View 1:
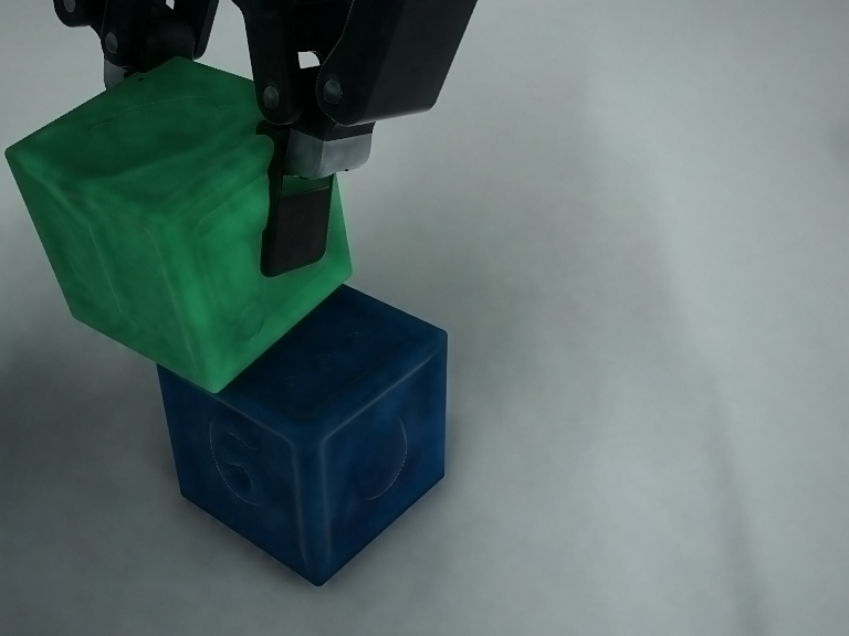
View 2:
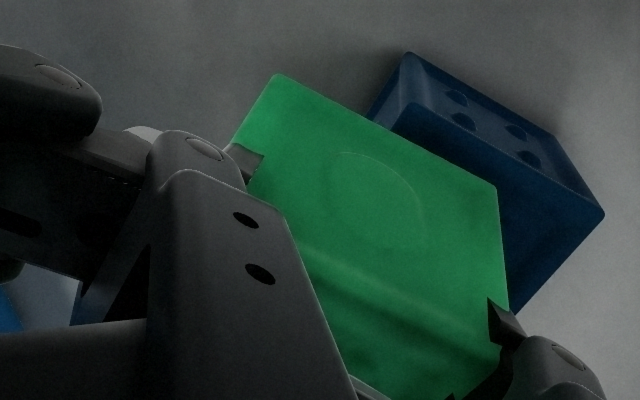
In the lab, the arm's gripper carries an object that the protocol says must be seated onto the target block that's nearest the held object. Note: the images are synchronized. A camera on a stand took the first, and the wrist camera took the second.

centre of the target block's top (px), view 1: [302, 338]
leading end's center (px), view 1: [214, 297]
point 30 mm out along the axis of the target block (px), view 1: [295, 239]
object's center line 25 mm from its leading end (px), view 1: [193, 222]
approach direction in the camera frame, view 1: [-0.01, 0.82, 0.58]
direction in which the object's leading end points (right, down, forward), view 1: [0.07, 0.74, 0.67]
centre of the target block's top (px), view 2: [443, 246]
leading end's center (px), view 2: [335, 215]
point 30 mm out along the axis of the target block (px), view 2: [453, 321]
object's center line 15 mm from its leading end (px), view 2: [324, 254]
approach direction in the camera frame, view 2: [0.11, -0.44, 0.89]
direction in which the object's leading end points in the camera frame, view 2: [0.18, -0.54, 0.82]
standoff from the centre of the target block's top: 3.7 mm
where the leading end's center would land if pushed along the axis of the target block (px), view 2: [336, 208]
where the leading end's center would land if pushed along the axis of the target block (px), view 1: [216, 308]

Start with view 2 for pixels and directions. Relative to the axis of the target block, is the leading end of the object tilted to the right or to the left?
right

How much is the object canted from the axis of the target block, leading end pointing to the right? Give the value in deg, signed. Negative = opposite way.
4

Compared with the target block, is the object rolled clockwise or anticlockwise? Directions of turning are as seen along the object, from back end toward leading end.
anticlockwise

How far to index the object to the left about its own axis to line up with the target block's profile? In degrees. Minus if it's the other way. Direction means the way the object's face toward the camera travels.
-2

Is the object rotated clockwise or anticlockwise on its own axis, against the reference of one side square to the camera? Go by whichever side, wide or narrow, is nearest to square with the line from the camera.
clockwise

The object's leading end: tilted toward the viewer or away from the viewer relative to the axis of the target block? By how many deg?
toward, 7 degrees

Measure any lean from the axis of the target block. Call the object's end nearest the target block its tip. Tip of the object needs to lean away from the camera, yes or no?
Yes

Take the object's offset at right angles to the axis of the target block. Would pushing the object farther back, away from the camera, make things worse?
No

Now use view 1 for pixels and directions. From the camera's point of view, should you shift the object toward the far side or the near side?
The near side

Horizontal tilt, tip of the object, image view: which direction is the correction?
Left

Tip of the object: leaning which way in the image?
Right
